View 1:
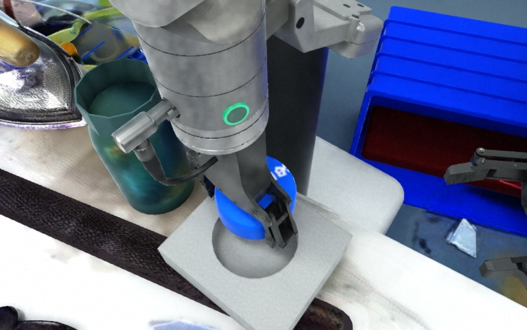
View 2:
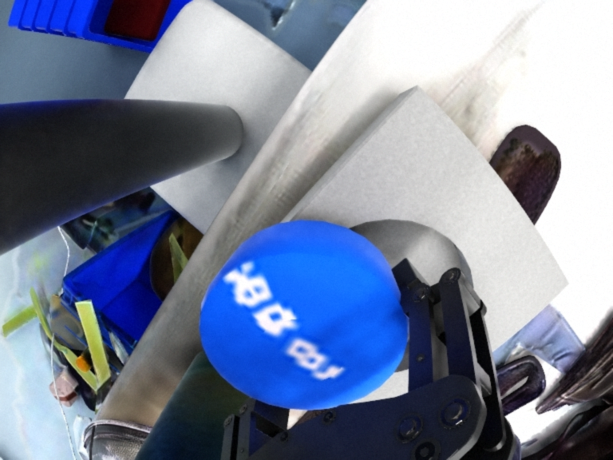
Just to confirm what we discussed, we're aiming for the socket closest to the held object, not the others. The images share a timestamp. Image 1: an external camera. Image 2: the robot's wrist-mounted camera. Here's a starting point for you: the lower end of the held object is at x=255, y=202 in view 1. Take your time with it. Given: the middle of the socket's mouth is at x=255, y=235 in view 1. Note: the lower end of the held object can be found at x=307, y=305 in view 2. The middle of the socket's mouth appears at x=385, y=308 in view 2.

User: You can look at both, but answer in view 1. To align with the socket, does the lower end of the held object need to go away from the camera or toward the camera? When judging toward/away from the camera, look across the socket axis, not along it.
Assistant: toward

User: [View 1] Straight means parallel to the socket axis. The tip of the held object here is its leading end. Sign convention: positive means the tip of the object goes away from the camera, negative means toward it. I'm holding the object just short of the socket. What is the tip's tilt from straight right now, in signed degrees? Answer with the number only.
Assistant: 4

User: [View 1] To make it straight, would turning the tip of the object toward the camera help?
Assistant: Yes

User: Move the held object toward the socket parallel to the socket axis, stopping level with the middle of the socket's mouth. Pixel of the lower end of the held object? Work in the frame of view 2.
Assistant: x=308, y=300

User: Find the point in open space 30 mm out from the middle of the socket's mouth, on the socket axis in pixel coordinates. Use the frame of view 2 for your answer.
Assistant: x=392, y=357

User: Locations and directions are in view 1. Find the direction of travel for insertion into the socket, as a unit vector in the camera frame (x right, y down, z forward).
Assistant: [0.02, 0.57, 0.82]

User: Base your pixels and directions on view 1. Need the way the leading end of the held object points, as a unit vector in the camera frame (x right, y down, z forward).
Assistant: [0.03, 0.51, 0.86]

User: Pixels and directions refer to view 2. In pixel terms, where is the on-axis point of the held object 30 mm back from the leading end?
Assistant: x=302, y=355

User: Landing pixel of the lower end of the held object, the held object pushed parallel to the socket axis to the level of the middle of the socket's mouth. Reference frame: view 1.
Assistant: x=255, y=204
